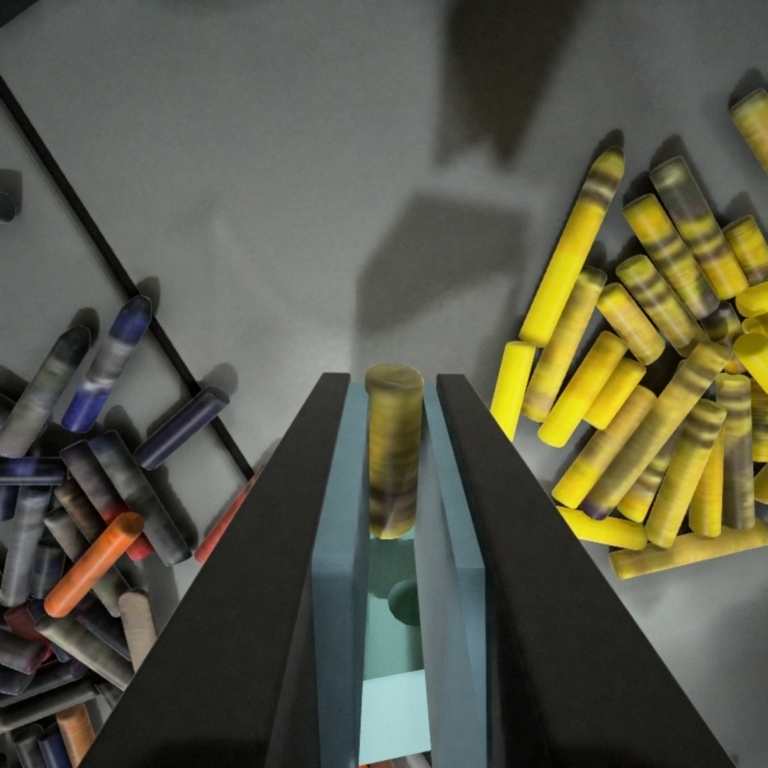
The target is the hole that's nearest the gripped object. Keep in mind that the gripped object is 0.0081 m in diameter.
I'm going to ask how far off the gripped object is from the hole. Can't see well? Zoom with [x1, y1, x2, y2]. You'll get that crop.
[190, 340, 570, 720]
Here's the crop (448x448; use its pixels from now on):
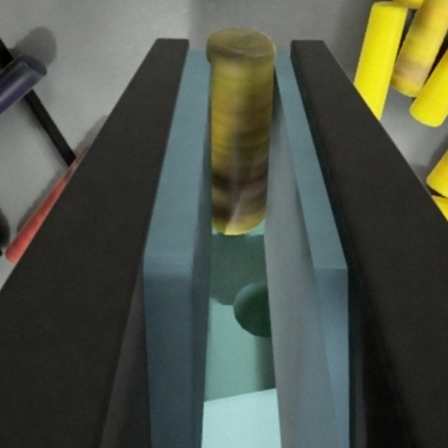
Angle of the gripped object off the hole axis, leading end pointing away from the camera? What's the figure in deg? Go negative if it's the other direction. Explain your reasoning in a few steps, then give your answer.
Leading end at [236, 220]
20 mm back along its center line: [240, 92]
If it were straight, that would be at [239, 99]
The difference has a component of 8.1 px away from the camera
At about 4.71 px/mm, that's 8.1 / 4.71 = 1.7 mm
Its back end leans asin(1.7 / 20) = 5° that way, so its leading end points toward the camera
So: -5
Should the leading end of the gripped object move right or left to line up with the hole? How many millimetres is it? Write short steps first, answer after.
Leading end at [236, 220], hole at [264, 308]
Gap along the axis ≈ 19.0 mm
Pushed straight in, it lands at [233, 309]
Its miss has a component of 30.5 px left
Scale that way ≈ 6.53 px/mm
Offset = 30.5 / 6.53 = 4.7 mm
So: 4.7 mm right
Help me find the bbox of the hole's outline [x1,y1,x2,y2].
[232, 281, 296, 337]
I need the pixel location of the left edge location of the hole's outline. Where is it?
[232, 305]
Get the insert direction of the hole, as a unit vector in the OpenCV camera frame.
[-0.01, 0.87, 0.50]
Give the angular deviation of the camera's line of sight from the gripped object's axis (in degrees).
48
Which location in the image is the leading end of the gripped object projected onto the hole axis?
[270, 219]
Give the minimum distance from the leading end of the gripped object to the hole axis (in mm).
4.7
